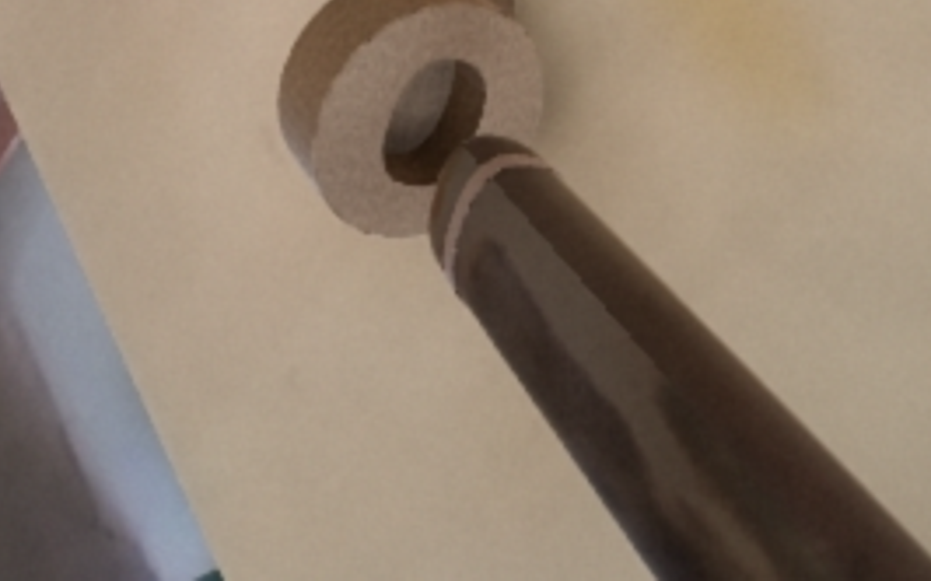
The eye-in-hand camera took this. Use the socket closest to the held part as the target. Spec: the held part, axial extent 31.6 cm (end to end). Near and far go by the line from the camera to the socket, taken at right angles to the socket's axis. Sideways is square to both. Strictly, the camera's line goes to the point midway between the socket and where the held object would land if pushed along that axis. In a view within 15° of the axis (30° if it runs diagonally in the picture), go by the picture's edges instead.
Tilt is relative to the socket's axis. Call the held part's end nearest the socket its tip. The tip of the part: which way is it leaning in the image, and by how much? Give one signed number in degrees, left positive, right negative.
-2°

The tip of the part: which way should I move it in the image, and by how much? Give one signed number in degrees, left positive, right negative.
2°

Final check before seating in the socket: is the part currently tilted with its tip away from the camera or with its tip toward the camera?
It is tilted with its tip 9° away from the camera.

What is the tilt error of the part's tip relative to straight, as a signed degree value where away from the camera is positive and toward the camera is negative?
+9°

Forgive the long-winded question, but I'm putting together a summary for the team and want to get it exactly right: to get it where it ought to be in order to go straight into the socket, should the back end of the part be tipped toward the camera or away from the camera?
Away

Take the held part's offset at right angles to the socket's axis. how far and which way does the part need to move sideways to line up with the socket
4.5 mm right

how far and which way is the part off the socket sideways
4.5 mm left

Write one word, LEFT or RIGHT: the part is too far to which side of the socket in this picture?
LEFT
